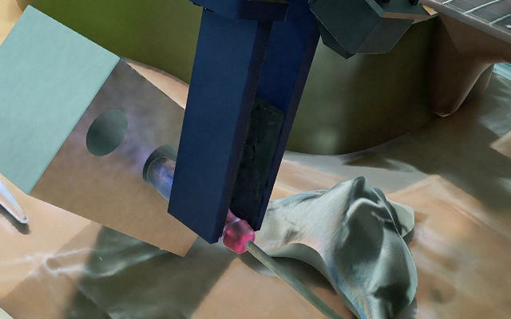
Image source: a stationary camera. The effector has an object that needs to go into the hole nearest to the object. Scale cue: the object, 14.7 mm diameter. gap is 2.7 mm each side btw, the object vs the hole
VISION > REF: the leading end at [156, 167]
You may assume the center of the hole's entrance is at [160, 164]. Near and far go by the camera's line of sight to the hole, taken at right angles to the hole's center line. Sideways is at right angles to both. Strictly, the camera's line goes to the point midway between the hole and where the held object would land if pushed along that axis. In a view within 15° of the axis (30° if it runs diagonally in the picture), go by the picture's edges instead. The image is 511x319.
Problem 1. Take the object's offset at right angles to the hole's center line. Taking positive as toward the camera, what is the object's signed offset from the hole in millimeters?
+5.5 mm
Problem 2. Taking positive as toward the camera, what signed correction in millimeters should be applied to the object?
-5.5 mm
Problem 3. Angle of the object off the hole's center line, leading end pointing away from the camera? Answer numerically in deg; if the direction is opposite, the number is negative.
+1
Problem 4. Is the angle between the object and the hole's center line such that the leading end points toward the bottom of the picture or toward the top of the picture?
Up
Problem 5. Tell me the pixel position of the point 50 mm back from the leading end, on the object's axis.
[235, 233]
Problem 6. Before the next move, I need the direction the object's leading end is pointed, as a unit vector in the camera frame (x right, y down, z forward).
[-0.69, -0.51, 0.51]
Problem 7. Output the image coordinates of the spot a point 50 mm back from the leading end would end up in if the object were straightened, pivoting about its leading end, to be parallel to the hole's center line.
[241, 225]
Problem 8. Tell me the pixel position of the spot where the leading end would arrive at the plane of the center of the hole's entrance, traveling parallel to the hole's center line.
[151, 164]
